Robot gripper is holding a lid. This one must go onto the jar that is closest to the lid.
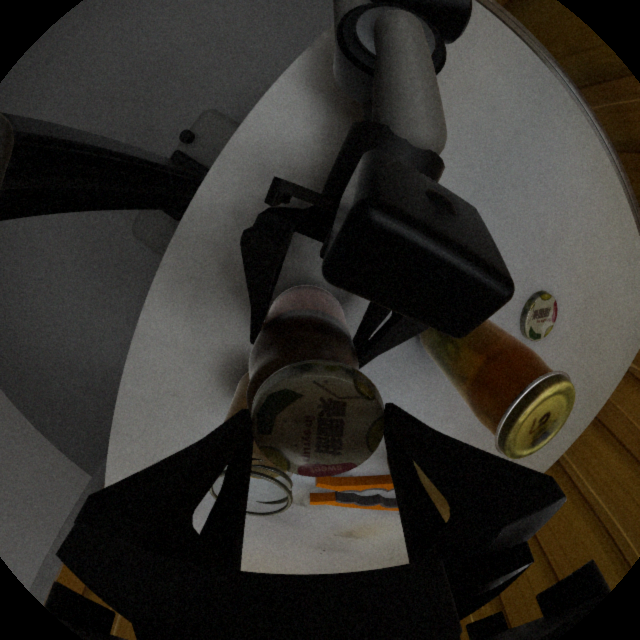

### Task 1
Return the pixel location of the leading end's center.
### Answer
(317, 419)
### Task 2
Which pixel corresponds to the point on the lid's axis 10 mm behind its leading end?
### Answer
(318, 433)
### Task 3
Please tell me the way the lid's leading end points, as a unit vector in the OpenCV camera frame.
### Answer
[-0.02, -0.24, 0.97]
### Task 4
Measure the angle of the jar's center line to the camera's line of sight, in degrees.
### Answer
39 deg
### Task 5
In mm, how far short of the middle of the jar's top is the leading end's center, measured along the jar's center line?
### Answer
6.2 mm
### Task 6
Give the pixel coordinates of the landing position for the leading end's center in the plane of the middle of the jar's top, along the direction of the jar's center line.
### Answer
(317, 410)
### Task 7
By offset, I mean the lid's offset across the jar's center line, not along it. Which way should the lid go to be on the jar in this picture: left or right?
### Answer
left
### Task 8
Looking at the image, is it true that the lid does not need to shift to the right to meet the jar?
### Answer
Yes
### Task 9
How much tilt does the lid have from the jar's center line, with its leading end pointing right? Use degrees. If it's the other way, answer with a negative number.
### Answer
1
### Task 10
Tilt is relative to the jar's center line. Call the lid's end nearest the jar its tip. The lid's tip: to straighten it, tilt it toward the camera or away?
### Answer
Toward, by 7°.
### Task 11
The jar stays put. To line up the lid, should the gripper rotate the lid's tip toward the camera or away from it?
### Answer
Rotate the tip 7° toward the camera.
